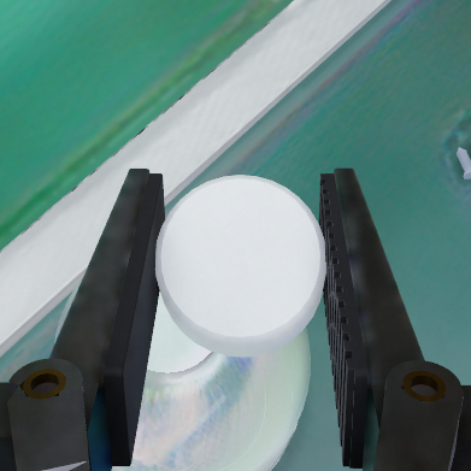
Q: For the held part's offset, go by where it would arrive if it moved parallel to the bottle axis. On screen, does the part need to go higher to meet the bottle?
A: Yes
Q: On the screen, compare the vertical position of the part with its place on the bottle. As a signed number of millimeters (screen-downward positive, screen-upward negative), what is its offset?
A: +1 mm
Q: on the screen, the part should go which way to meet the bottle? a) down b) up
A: b
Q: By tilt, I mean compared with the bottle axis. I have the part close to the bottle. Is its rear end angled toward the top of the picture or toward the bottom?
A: Bottom
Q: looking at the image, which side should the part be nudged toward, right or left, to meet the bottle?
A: left
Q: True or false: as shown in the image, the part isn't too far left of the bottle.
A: True
